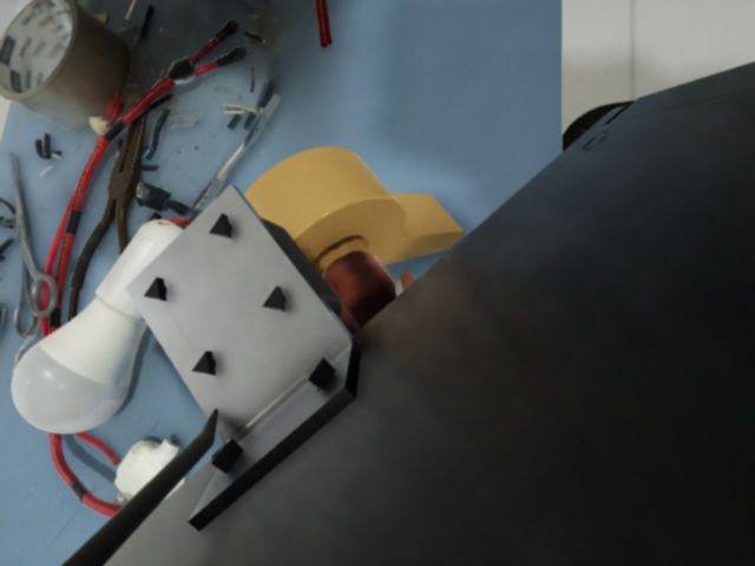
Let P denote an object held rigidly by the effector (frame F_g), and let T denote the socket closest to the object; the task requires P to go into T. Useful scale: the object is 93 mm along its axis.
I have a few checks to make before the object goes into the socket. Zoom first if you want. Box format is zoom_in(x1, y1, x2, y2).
zoom_in(250, 170, 420, 340)
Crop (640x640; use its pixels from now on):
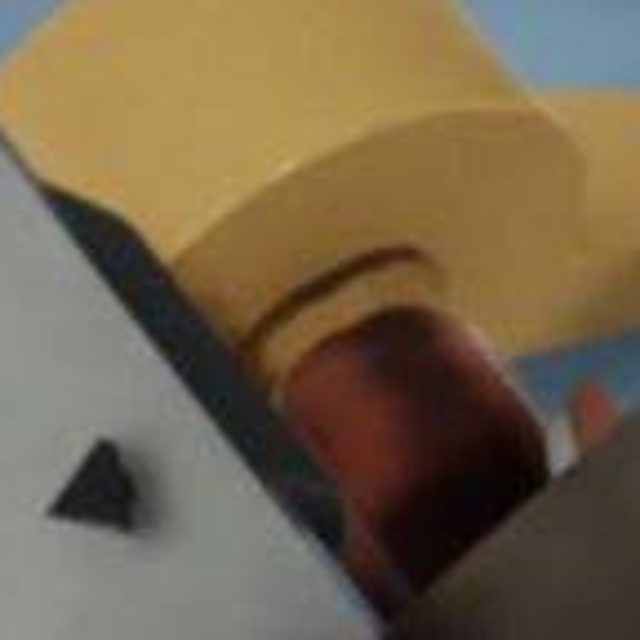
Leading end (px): (351, 374)
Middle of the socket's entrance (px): (334, 346)
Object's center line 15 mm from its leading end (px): (429, 482)
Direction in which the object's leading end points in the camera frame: [-0.53, -0.71, 0.46]
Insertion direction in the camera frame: [-0.56, -0.73, 0.39]
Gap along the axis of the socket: 7 mm
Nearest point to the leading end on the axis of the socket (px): (368, 392)
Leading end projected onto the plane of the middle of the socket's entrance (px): (317, 327)
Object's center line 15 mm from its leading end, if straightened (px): (433, 485)
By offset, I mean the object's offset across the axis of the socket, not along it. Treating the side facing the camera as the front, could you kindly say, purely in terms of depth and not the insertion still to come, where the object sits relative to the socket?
In front of it
